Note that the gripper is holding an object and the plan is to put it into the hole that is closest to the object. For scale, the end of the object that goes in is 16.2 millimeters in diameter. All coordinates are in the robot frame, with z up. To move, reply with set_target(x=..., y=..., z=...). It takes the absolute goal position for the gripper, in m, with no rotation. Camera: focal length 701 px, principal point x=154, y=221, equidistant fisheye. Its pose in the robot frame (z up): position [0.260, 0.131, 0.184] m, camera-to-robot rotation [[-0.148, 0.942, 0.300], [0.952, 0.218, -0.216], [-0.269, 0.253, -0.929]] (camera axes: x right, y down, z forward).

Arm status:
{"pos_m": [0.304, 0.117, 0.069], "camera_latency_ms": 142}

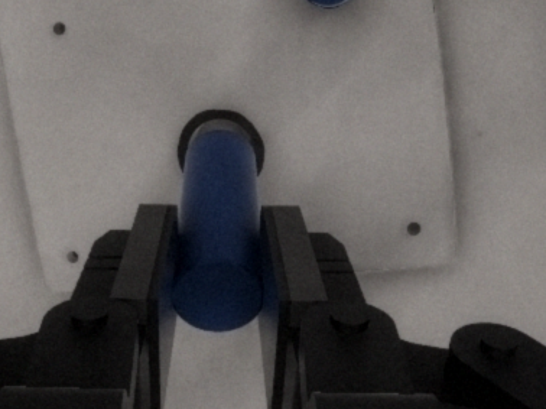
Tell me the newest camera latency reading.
142 ms

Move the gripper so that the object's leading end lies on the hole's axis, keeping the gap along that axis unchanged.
set_target(x=0.305, y=0.115, z=0.069)

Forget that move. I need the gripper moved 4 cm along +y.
set_target(x=0.304, y=0.157, z=0.069)
